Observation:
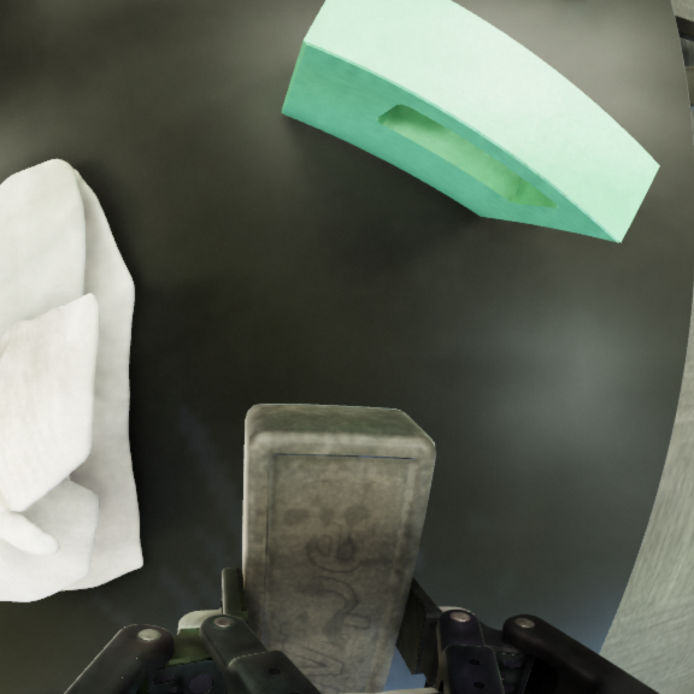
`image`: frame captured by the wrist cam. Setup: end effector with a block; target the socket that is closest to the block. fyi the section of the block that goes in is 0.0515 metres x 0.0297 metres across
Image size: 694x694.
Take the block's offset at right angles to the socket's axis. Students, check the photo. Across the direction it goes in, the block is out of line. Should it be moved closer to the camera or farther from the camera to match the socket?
Farther

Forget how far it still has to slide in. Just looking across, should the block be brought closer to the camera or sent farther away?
farther away

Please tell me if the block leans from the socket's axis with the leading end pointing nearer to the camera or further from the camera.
Further

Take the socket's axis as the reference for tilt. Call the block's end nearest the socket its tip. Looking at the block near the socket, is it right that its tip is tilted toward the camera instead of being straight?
No

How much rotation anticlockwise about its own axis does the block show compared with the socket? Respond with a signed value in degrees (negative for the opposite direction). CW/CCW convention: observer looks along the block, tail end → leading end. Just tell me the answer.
0

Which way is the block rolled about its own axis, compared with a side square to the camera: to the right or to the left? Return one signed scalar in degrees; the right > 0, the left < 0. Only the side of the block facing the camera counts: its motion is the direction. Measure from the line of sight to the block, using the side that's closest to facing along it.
13

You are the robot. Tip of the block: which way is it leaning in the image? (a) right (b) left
b

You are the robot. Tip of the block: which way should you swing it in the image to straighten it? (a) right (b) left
a
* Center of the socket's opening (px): (466, 157)
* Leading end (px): (338, 415)
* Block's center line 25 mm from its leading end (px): (330, 496)
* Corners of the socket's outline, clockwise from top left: (373, 120), (400, 102), (562, 208), (512, 203)
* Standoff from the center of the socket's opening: 86.0 mm
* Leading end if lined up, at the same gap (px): (341, 391)
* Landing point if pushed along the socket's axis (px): (485, 142)
